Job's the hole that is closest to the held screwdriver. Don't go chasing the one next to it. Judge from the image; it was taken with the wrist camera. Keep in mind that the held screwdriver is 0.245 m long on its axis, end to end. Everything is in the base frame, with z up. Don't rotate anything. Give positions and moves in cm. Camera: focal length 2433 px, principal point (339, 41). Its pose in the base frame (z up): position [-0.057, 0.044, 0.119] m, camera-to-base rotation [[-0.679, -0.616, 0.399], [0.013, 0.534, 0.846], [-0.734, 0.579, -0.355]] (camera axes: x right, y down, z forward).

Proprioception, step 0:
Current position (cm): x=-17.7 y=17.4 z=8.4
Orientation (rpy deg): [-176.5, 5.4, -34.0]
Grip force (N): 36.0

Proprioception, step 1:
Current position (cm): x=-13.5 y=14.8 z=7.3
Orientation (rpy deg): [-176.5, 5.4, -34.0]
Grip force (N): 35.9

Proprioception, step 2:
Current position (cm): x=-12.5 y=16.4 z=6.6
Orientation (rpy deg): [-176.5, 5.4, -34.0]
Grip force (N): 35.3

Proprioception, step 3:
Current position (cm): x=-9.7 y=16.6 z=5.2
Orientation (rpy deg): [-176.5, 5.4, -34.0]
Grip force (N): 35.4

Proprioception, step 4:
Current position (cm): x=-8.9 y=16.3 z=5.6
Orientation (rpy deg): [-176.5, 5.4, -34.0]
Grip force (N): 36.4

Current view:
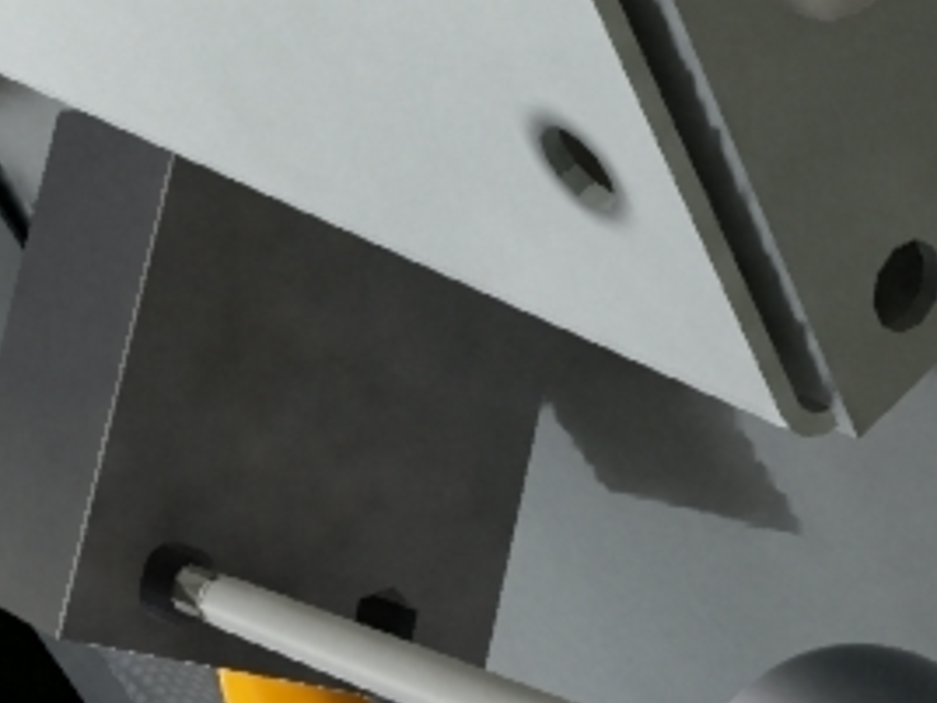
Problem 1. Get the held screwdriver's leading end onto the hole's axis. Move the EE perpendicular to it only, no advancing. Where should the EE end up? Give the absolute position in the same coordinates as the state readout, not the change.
x=-8.9 y=16.3 z=5.6
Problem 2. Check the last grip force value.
36.4 N
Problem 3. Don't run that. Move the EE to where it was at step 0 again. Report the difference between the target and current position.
x=-8.8 y=1.1 z=2.8
